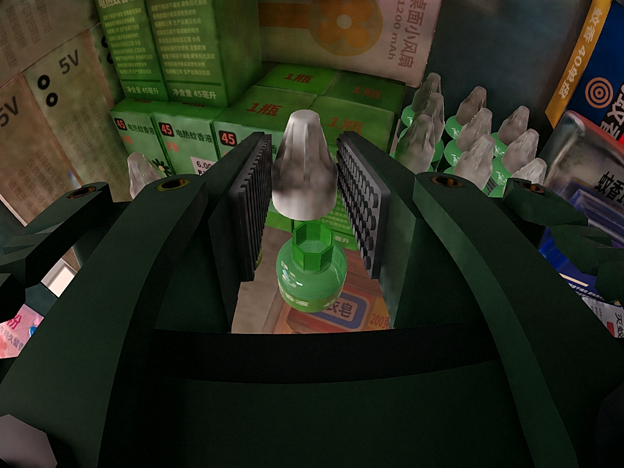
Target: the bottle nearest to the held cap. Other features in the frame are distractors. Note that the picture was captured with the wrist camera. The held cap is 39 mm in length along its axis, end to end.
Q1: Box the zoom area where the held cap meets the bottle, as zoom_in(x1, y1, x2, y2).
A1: zoom_in(170, 60, 400, 290)
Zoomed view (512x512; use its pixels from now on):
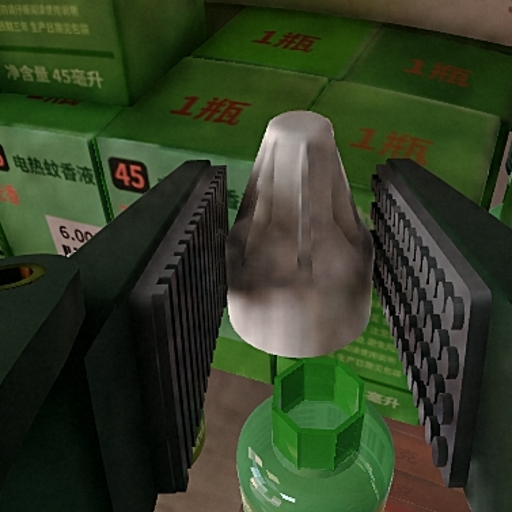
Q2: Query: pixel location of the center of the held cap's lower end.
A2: (299, 307)
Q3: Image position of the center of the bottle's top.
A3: (319, 395)
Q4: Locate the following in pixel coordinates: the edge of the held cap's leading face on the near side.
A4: (297, 359)
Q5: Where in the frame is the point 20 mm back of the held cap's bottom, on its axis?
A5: (299, 221)
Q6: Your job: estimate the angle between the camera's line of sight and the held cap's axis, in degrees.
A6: 48°
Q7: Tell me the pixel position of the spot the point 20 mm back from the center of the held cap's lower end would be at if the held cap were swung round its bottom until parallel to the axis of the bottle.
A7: (300, 229)
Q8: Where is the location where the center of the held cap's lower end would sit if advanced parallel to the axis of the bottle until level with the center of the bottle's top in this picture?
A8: (299, 385)
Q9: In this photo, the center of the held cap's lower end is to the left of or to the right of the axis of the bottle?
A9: Left
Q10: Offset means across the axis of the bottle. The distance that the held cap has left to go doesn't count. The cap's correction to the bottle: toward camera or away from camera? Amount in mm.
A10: Toward camera, 3 mm.
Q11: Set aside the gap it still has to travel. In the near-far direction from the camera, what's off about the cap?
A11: It's too far from the camera.
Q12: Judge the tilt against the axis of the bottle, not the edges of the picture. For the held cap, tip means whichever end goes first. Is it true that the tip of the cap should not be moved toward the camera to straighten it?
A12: Yes
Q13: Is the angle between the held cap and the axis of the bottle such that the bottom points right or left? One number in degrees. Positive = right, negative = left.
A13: 1
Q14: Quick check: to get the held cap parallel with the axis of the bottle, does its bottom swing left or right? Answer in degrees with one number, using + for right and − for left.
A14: -1
